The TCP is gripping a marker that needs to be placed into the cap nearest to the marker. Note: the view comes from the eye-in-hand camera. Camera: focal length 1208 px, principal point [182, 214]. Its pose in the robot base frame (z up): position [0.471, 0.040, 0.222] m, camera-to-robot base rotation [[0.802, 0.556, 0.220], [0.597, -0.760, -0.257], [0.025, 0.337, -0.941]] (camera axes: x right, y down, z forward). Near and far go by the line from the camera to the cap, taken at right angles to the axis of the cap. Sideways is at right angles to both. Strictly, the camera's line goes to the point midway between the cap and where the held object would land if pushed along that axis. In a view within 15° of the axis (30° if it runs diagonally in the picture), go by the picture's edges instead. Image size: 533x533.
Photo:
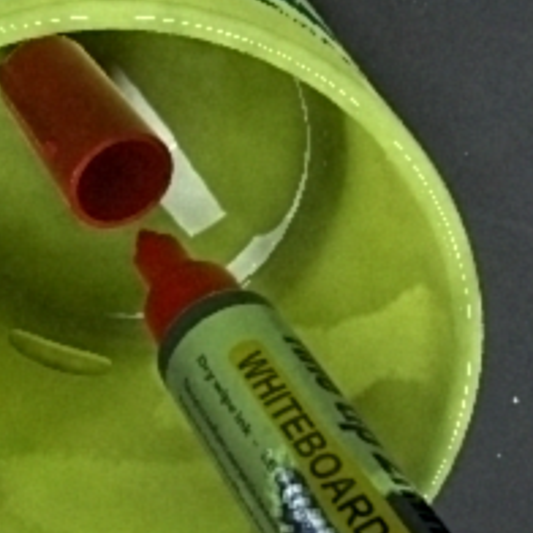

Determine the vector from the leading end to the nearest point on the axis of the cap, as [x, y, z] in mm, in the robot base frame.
[0.3, 2.2, -0.2]
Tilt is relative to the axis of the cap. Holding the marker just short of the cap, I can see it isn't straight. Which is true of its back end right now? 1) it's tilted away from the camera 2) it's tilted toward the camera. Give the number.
2
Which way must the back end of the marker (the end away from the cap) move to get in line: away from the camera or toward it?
Away from the camera
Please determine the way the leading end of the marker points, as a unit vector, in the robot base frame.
[-0.45, -0.03, -0.89]
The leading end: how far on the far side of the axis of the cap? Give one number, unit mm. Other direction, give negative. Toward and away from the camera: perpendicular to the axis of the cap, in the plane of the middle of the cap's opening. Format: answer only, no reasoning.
1
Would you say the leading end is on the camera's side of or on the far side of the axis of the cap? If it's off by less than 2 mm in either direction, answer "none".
none
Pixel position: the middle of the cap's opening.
[122, 181]
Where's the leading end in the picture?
[141, 232]
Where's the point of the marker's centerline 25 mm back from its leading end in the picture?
[211, 333]
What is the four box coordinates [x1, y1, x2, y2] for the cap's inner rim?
[77, 140, 165, 221]
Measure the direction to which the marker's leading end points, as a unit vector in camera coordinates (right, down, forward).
[-0.40, -0.53, 0.75]
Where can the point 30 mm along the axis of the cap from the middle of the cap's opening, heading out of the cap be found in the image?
[211, 300]
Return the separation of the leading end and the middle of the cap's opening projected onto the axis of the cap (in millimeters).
11
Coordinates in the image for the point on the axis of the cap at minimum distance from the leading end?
[152, 221]
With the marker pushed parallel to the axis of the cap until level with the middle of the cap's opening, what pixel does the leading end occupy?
[112, 192]
